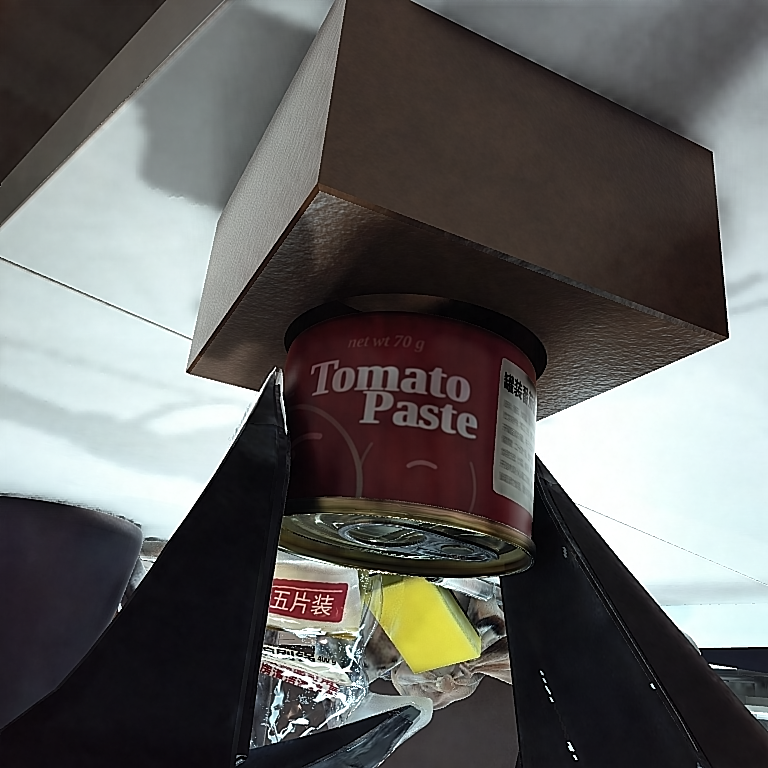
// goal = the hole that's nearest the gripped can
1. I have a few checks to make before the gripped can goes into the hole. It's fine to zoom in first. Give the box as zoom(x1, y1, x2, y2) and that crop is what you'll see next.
zoom(120, 170, 580, 630)
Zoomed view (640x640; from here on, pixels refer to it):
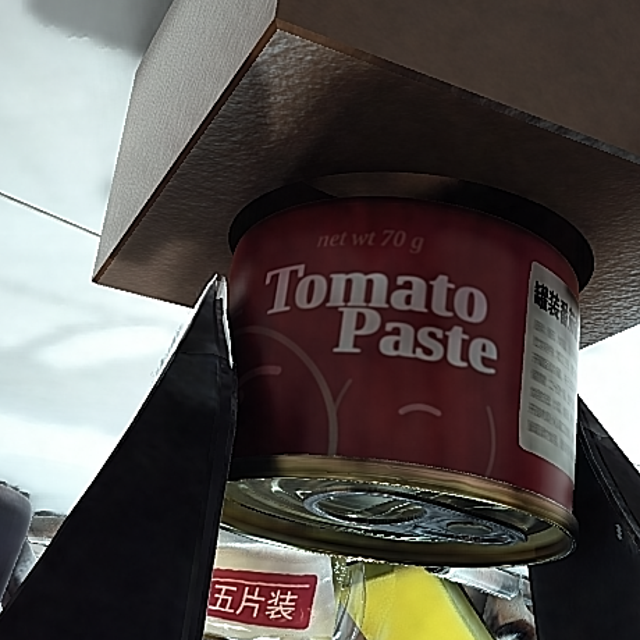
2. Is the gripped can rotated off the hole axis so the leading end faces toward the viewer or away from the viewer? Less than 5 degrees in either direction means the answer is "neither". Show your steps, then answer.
Leading end at [405, 276]
30 mm back along its center line: [384, 469]
If it were straight, that would be at [387, 470]
The difference has a component of 0.7 px toward the viewer
At about 1.67 px/mm, that's 0.7 / 1.67 = 0.4 mm
Its rear end leans asin(0.4 / 30) = 1° that way, so its leading end points away from the viewer
Final answer: neither
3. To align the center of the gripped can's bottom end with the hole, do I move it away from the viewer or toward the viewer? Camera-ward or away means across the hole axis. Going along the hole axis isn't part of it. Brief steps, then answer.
Leading end at [405, 276], hole at [409, 262]
Gap along the axis ≈ 4.0 mm
Pushed straight in, it lands at [407, 252]
Its miss has a component of 9.5 px toward the viewer
Scale that way ≈ 2.72 px/mm
Offset = 9.5 / 2.72 = 3.5 mm
Final answer: away
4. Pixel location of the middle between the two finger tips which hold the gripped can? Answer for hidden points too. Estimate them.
[393, 351]
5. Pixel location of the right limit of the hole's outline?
[591, 278]
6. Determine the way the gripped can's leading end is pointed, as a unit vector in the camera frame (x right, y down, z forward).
[0.11, -0.91, 0.40]
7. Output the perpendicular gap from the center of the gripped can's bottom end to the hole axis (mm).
3.5 mm
